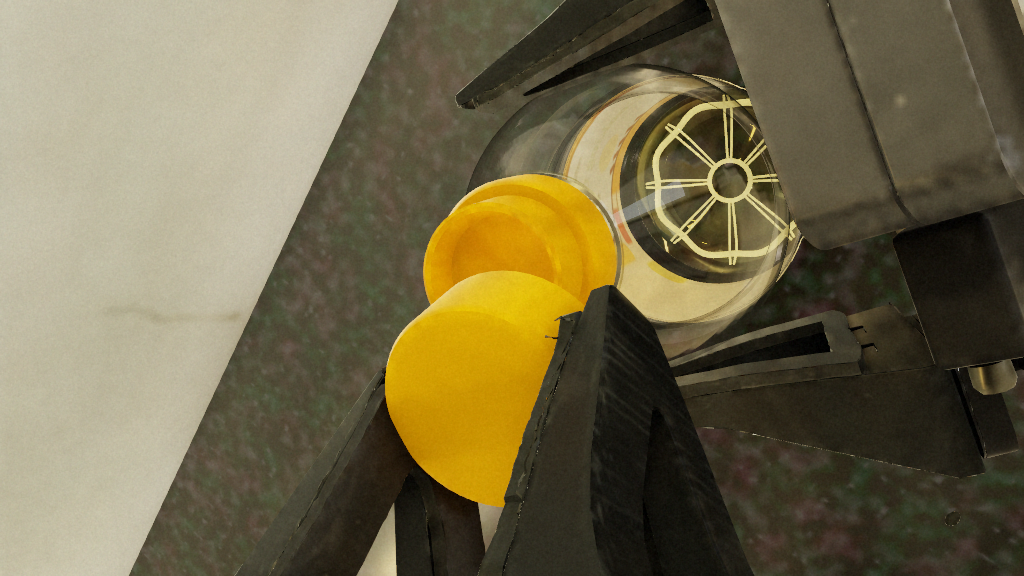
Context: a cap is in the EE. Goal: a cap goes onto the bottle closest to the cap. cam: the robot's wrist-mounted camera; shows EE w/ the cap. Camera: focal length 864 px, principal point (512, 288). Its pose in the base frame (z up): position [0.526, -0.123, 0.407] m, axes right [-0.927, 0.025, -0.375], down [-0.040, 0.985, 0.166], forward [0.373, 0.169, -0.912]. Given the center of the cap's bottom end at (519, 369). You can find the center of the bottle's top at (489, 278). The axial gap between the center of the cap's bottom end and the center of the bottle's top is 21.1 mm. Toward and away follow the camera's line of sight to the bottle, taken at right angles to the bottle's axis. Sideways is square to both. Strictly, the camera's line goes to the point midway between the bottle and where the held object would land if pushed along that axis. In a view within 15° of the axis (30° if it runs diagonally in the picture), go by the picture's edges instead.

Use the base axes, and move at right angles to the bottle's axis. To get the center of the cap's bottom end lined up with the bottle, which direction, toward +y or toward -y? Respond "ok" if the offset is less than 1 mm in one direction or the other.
-y
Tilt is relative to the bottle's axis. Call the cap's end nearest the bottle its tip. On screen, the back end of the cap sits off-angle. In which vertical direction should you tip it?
Up
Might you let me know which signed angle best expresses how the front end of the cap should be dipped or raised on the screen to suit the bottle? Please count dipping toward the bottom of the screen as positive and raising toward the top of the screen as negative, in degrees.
+9°
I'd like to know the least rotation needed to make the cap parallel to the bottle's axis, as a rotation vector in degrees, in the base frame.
[12, -2, 0]
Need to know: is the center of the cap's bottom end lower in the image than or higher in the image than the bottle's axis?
lower
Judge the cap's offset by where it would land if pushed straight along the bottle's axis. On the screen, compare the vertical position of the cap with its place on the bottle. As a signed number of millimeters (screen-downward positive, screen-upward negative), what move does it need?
-14 mm
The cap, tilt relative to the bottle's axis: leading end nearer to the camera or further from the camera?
nearer
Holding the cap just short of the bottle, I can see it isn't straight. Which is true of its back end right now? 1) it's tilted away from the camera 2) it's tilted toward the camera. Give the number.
1
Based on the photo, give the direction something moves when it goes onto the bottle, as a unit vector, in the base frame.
[0.00, 0.00, -1.00]
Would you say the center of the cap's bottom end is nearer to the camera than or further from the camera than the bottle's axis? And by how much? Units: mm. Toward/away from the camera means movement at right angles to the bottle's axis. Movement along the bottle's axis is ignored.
8 mm nearer
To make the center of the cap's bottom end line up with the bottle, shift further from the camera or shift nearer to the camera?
further
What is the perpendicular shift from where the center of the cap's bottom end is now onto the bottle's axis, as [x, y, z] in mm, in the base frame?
[13.3, -8.8, 0.0]
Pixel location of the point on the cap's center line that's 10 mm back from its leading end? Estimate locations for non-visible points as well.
(489, 403)
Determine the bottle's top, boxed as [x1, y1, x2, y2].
[422, 202, 560, 352]
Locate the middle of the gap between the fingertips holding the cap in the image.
(507, 357)
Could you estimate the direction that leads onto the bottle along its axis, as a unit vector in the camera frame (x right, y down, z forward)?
[0.37, -0.17, 0.91]
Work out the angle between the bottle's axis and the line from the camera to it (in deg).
25
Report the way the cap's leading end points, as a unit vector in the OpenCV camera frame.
[0.39, -0.36, 0.85]
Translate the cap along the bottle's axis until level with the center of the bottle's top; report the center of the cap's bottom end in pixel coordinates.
(567, 336)
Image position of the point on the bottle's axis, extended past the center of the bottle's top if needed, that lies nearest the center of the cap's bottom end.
(430, 301)
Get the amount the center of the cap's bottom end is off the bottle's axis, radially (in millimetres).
16
